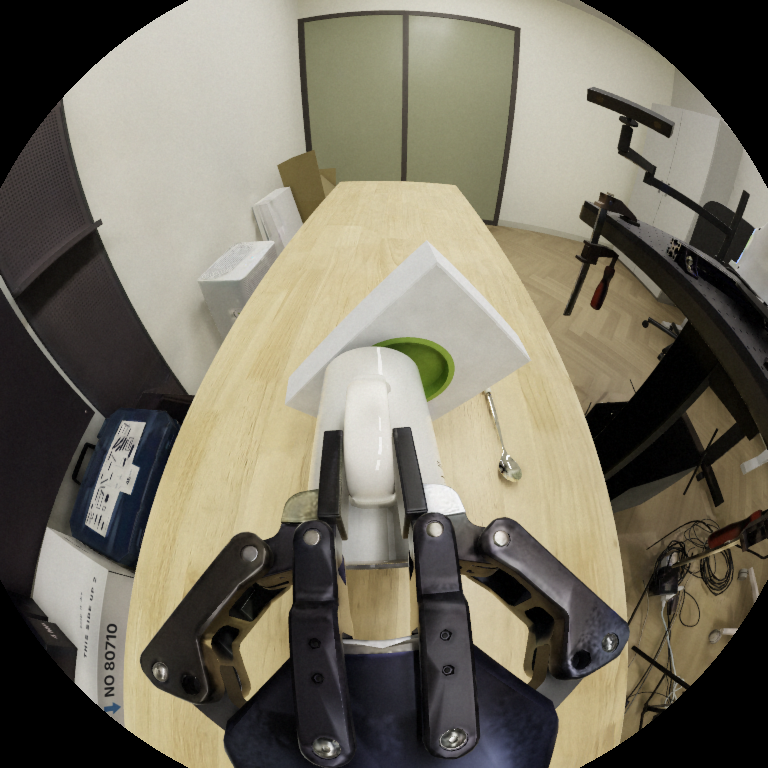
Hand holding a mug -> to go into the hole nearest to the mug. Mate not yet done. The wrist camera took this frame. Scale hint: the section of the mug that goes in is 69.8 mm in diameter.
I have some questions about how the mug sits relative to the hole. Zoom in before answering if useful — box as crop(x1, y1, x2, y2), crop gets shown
crop(160, 180, 570, 590)
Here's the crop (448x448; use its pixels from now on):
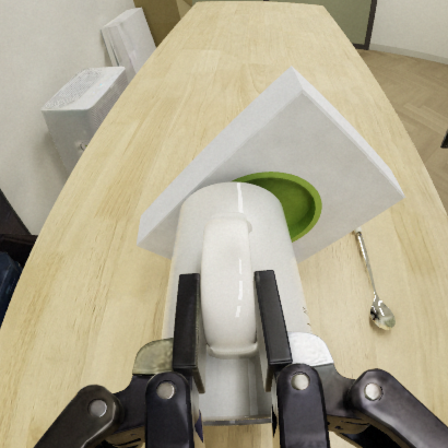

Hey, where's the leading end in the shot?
(231, 216)

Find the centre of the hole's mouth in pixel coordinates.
(264, 216)

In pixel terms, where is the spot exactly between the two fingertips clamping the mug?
(228, 289)

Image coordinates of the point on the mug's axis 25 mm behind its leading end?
(232, 248)

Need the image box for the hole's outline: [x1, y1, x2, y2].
[212, 177, 315, 246]

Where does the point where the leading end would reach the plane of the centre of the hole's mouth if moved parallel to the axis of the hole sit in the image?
(231, 213)

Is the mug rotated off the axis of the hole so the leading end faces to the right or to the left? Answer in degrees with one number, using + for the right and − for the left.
+1.4

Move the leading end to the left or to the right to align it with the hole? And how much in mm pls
Right, 21.8 mm

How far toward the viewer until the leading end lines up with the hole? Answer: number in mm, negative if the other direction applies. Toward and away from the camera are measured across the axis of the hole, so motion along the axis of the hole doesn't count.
-6.1

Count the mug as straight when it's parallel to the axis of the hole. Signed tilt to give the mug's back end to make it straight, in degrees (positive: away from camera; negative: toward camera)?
-2.3°
